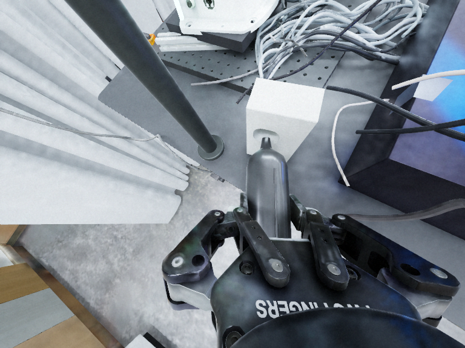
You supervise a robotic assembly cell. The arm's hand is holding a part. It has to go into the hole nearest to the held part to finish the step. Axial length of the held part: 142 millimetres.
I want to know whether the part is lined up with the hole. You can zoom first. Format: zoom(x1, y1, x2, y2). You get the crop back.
zoom(190, 110, 320, 240)
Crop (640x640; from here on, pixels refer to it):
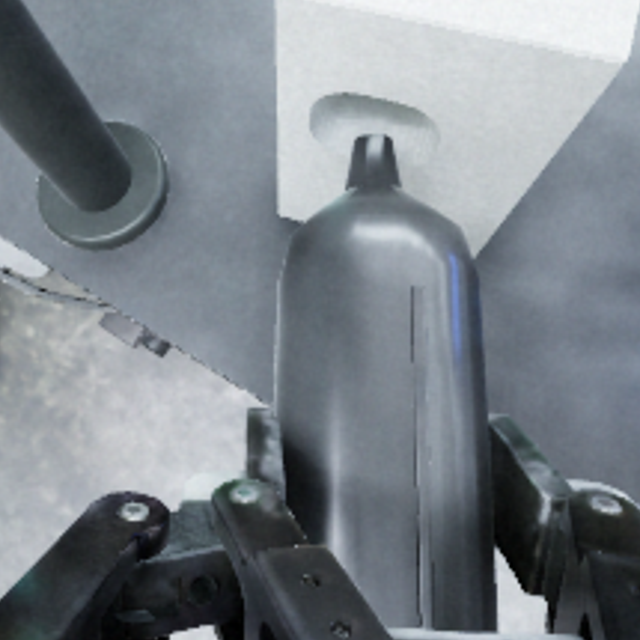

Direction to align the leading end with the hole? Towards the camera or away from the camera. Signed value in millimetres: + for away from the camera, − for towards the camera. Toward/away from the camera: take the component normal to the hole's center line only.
0.4

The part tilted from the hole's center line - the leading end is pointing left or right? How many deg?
left, 16°

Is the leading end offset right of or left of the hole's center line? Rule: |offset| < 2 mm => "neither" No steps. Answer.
neither

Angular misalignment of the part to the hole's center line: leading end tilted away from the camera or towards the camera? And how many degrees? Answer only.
towards, 3°

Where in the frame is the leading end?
(372, 142)

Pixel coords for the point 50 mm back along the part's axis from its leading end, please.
(374, 341)

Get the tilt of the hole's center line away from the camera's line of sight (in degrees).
60°

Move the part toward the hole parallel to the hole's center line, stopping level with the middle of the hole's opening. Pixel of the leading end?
(375, 132)

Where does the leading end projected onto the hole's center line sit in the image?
(369, 142)
